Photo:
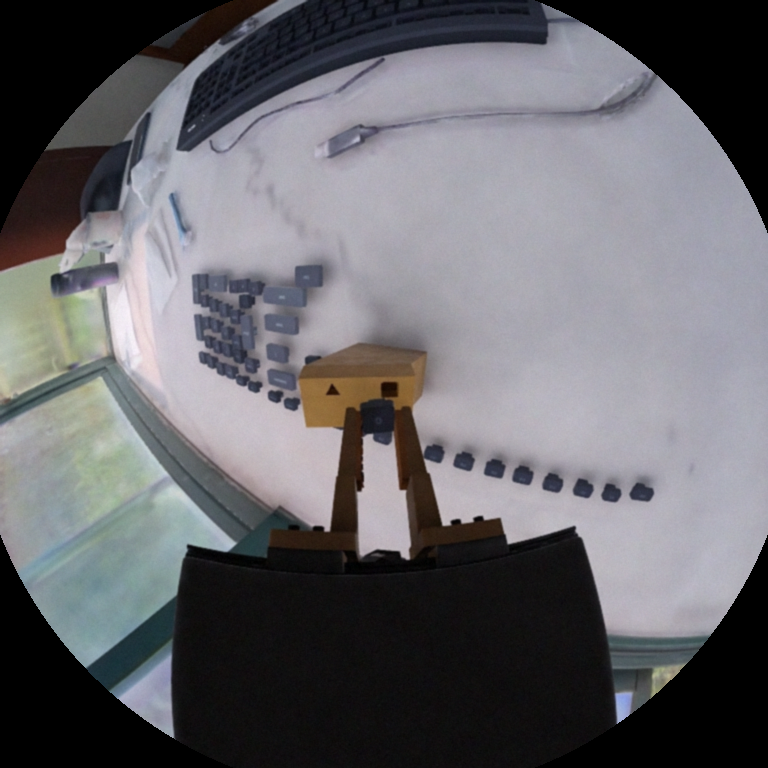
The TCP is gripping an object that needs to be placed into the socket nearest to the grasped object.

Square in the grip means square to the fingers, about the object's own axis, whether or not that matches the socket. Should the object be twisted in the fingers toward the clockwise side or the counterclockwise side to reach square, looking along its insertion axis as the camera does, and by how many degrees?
the clockwise side, 6.7 degrees
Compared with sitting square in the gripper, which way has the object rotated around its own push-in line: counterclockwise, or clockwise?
It has rotated counterclockwise, by 6.7 degrees.
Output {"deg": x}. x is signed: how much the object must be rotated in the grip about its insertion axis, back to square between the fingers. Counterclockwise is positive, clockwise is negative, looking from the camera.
{"deg": -6.7}
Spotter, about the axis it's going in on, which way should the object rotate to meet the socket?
Clockwise
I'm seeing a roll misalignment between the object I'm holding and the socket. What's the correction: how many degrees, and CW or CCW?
6.4° CW
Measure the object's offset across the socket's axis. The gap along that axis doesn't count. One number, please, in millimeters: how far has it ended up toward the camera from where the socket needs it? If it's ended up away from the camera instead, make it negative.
+2.0 mm
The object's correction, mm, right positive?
7.6 mm
